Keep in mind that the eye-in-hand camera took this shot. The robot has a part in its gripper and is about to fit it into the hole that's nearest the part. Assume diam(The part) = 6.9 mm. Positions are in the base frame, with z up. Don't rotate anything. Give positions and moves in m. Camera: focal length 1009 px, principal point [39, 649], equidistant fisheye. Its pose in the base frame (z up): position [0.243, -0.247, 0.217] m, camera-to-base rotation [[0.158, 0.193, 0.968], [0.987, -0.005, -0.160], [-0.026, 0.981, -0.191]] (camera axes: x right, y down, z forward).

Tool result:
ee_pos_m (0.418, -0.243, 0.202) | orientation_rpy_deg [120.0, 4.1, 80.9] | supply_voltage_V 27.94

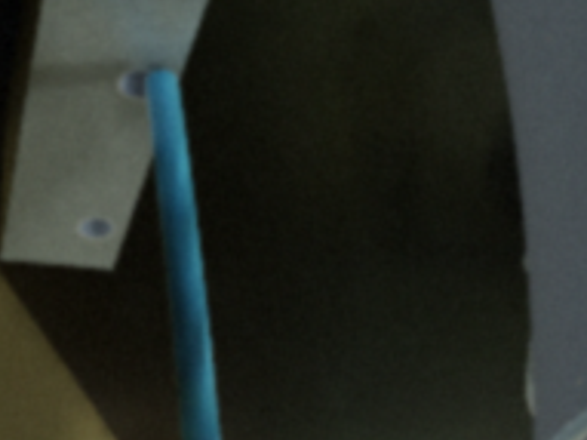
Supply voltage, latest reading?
27.94 V
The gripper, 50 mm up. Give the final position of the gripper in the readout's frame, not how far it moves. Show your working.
Now at (0.418, -0.243, 0.202)
Move by (0.000, 0.000, 0.050)
x: 0.418 + 0.000 = 0.418
y: -0.243 + 0.000 = -0.243
z: 0.202 + 0.050 = 0.252
So: (0.418, -0.243, 0.252)
